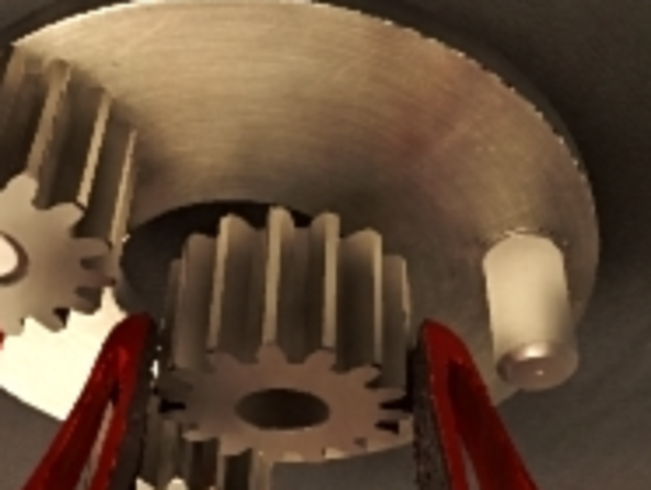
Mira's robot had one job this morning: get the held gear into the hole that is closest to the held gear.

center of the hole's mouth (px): [241, 291]
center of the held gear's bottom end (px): [289, 282]
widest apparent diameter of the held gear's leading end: 239 px
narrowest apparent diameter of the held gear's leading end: 136 px
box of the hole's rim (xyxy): [111, 202, 372, 365]
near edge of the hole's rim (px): [244, 201]
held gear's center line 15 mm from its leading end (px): [286, 355]
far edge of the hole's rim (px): [239, 365]
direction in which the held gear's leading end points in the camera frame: [0.07, -0.82, 0.56]
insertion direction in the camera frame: [0.06, -0.78, 0.62]
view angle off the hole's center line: 51.8°
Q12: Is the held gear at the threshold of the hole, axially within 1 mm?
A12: no
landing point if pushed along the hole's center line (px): [291, 245]
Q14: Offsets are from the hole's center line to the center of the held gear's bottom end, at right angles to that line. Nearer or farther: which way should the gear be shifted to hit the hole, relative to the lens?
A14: Farther
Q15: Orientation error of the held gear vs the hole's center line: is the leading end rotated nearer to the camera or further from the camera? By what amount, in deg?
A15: nearer, 4.3°
